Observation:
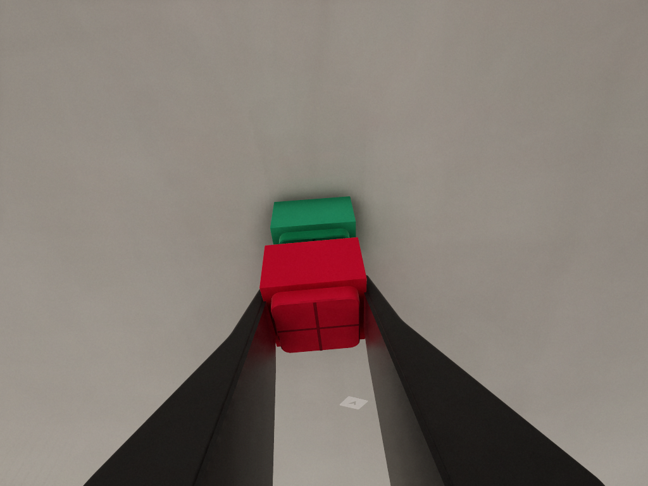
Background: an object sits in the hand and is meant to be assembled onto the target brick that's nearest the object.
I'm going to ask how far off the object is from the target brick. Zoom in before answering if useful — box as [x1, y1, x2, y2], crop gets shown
[230, 200, 390, 360]
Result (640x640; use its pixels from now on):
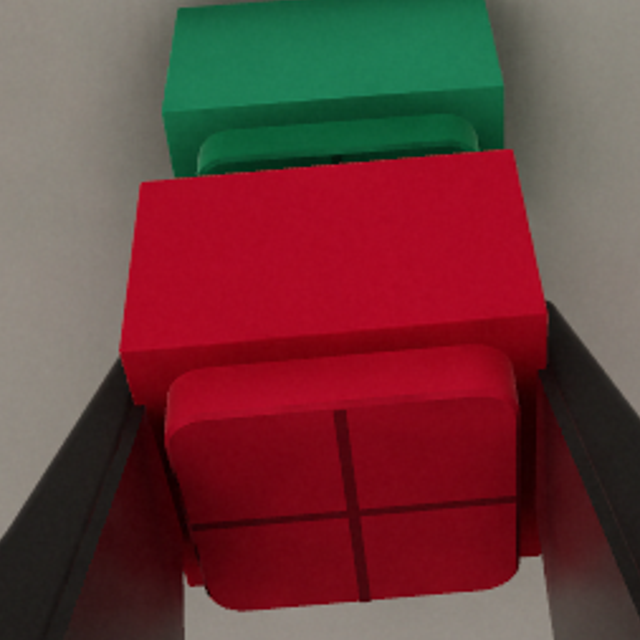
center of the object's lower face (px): (342, 294)
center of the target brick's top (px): (347, 262)
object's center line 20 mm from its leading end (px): (351, 471)
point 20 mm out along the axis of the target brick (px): (353, 417)
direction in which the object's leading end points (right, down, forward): [-0.06, -0.65, 0.76]
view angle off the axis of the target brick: 40.7°
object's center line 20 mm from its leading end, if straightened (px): (348, 461)
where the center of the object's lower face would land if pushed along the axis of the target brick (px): (340, 255)

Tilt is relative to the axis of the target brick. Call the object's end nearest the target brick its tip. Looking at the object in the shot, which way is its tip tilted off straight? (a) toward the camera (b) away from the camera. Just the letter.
a

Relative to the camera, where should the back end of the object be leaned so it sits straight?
Toward the camera

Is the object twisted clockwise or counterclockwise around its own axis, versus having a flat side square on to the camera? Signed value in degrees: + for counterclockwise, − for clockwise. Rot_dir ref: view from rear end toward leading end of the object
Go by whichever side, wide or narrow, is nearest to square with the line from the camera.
+2.9
